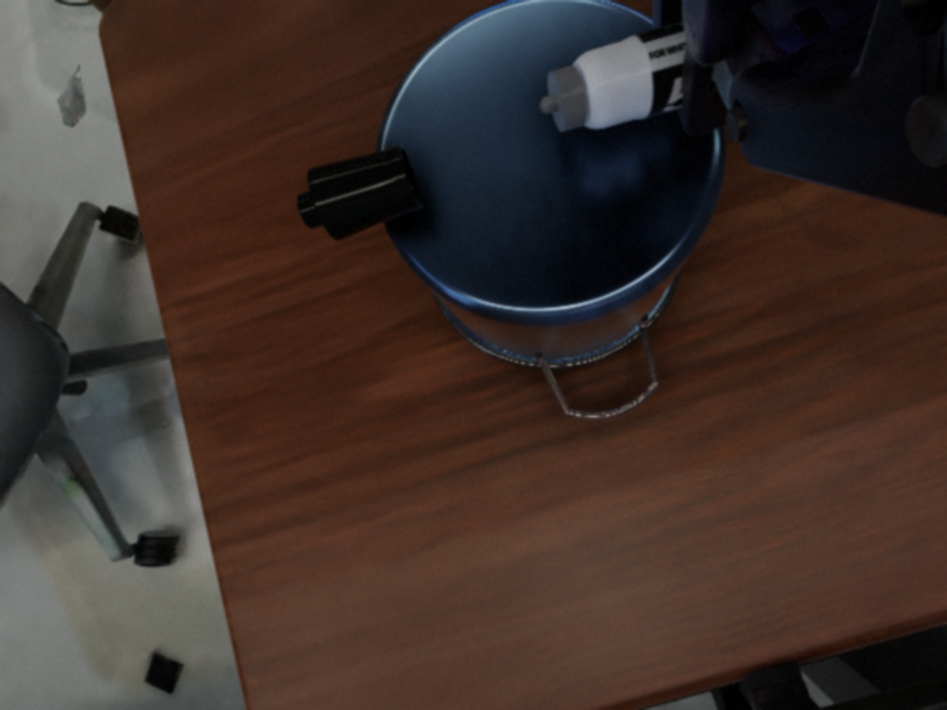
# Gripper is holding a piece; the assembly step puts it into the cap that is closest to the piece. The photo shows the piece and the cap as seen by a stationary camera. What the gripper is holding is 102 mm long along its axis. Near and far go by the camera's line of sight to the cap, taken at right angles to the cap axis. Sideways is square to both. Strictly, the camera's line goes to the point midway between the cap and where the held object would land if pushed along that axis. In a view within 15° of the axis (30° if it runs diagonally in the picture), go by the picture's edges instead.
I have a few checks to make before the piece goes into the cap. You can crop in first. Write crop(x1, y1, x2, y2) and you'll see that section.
crop(300, 0, 720, 420)
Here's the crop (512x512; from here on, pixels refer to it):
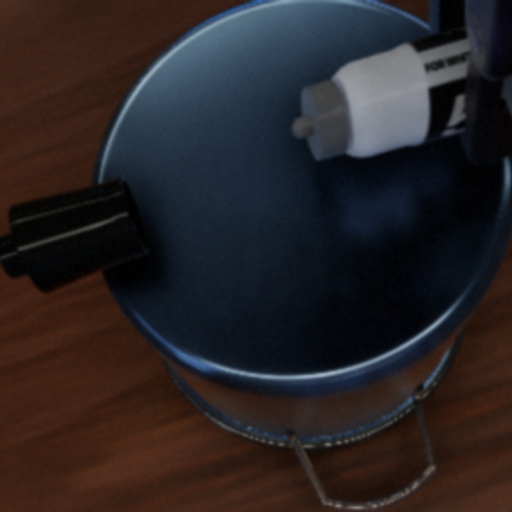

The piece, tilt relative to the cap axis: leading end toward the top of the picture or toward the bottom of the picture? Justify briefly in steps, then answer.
Leading end at (292, 130)
20 mm back along its center line: (395, 100)
If it were straight, that would be at (397, 94)
The difference has a component of 4.3 px toward the bottom of the picture
At about 5.84 px/mm, that's 4.3 / 5.84 = 0.7 mm
Its rear end leans asin(0.7 / 20) = 2° that way, so its leading end points toward the top of the picture
Final answer: up

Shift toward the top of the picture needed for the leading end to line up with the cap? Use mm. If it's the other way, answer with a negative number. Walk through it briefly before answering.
Leading end at (292, 130), cap at (135, 215)
Gap along the axis ≈ 33.6 mm
Pushed straight in, it lands at (123, 187)
Its miss has a component of 29.9 px toward the top of the picture
Scale that way ≈ 5.41 px/mm
Offset = 29.9 / 5.41 = 5.5 mm
Final answer: -5.5

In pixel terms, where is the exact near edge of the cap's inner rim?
(131, 217)

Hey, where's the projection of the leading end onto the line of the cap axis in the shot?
(297, 161)

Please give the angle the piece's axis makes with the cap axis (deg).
5°
